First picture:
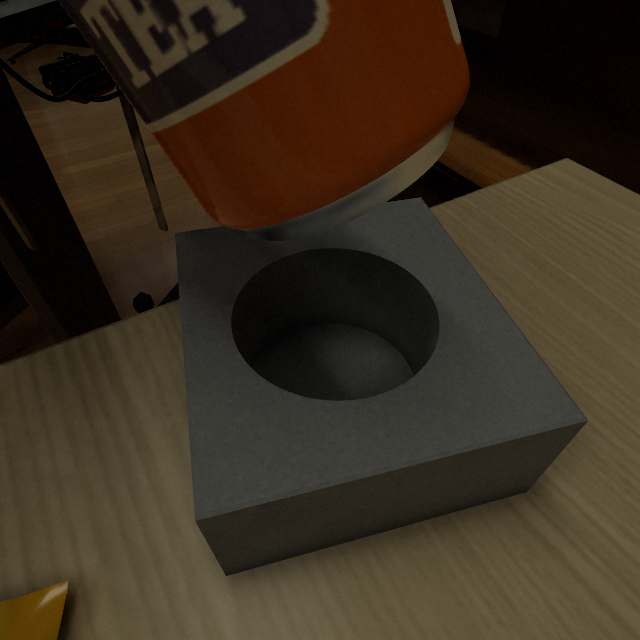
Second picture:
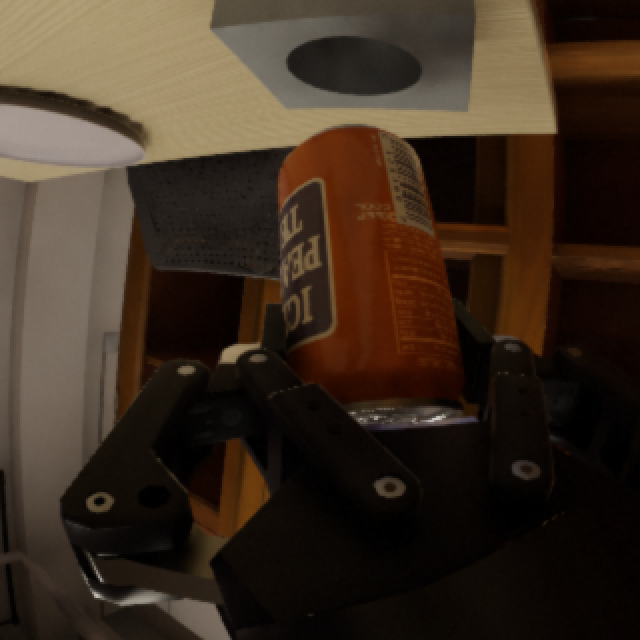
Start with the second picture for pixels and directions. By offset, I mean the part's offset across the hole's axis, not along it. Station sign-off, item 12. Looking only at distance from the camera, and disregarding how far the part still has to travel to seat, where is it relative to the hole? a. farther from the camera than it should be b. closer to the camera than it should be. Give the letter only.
a

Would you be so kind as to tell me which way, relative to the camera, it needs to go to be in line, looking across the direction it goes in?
Toward the camera

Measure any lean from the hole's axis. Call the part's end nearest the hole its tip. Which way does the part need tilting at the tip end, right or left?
Right

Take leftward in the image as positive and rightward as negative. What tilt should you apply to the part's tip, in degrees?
-9.9°

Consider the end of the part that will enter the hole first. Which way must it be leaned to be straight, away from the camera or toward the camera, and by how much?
Toward the camera, 27.1°

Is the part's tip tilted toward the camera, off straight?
No.

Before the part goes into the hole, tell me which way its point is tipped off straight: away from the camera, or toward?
Away
